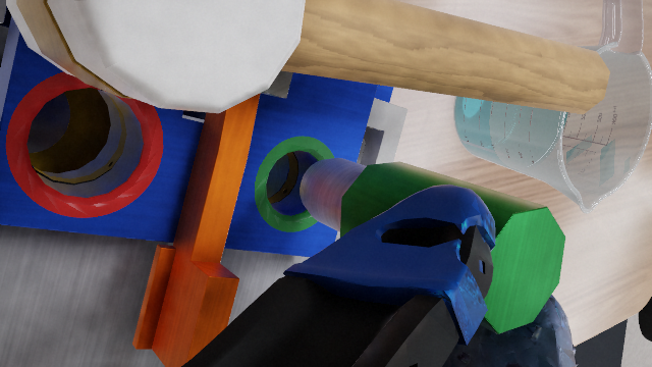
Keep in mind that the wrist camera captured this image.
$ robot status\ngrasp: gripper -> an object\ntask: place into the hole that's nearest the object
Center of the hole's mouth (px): (298, 184)
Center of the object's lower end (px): (323, 186)
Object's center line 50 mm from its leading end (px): (466, 246)
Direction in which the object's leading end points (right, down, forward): [-0.55, -0.23, 0.80]
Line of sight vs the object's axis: 36°
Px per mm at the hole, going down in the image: 3.7

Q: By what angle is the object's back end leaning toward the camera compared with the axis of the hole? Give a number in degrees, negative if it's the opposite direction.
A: 1

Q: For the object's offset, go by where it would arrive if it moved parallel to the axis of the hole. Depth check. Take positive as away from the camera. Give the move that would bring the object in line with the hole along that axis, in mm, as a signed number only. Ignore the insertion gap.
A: +1.2

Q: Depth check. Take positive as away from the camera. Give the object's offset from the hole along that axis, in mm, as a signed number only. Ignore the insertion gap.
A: -1.2

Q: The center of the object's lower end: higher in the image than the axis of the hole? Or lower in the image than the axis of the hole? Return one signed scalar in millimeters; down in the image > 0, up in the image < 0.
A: -2.2
